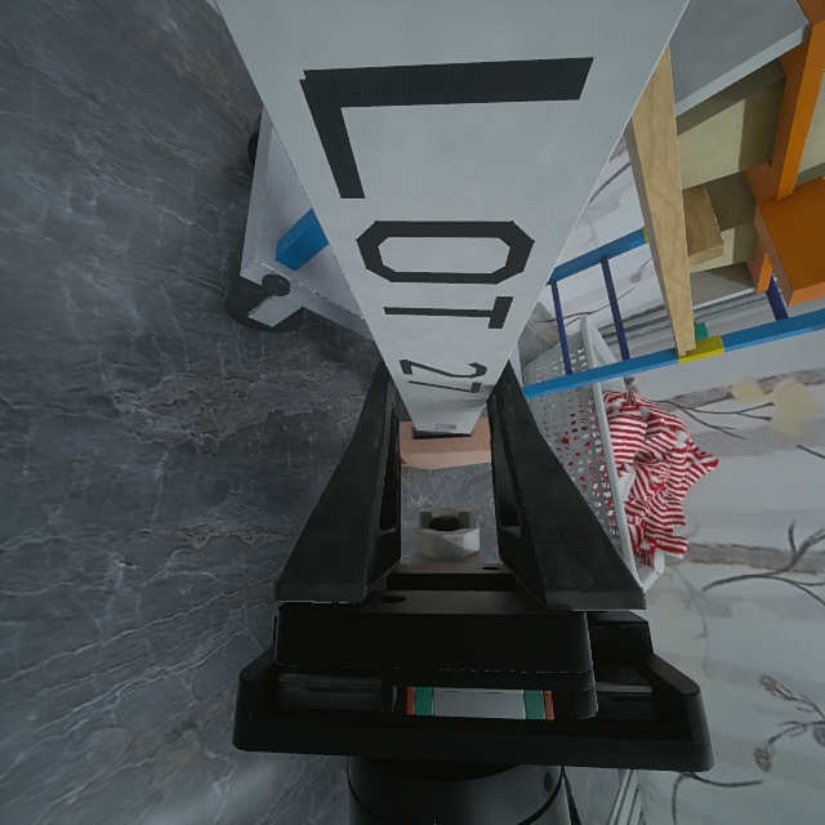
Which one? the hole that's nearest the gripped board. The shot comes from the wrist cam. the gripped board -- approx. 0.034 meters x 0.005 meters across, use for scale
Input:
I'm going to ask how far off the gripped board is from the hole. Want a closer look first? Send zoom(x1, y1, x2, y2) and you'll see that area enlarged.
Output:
zoom(360, 330, 520, 490)
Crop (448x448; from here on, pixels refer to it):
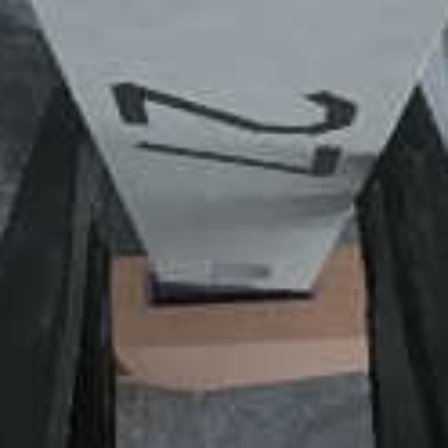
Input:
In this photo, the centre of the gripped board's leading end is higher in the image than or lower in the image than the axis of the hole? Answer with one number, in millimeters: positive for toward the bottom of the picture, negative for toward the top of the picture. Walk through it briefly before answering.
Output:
Leading end at (235, 275), hole at (229, 285)
Gap along the axis ≈ 10.5 mm
Pushed straight in, it lands at (236, 285)
Its miss has a component of 0.7 px toward the bottom of the picture
Scale that way ≈ 4.1 px/mm
Offset = 0.7 / 4.1 = 0.2 mm
So: 0.2
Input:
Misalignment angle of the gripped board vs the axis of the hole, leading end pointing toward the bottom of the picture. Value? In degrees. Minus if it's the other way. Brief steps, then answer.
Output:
Leading end at (235, 275)
50 mm back along its center line: (235, 228)
If it were straight, that would be at (229, 206)
The difference has a component of 21.5 px toward the bottom of the picture
At about 5.39 px/mm, that's 21.5 / 5.39 = 4.0 mm
Its tail end leans asin(4.0 / 50) = 5° that way, so its leading end points toward the top of the picture
So: -5
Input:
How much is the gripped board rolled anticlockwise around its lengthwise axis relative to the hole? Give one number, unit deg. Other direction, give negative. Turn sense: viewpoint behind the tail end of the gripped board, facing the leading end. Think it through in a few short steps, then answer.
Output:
Across its leading end, its midline runs from (161, 270) to (311, 280)
Matched to the hole, that would run from (160, 278) to (311, 271)
So it's rolled about 7° clockwise
So: -7
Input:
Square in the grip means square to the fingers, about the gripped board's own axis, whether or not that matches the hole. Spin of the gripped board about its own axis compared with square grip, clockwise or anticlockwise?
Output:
clockwise
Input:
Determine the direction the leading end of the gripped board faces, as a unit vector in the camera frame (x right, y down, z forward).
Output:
[0.09, 0.21, 0.97]
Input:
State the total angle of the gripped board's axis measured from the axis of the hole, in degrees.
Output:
5°
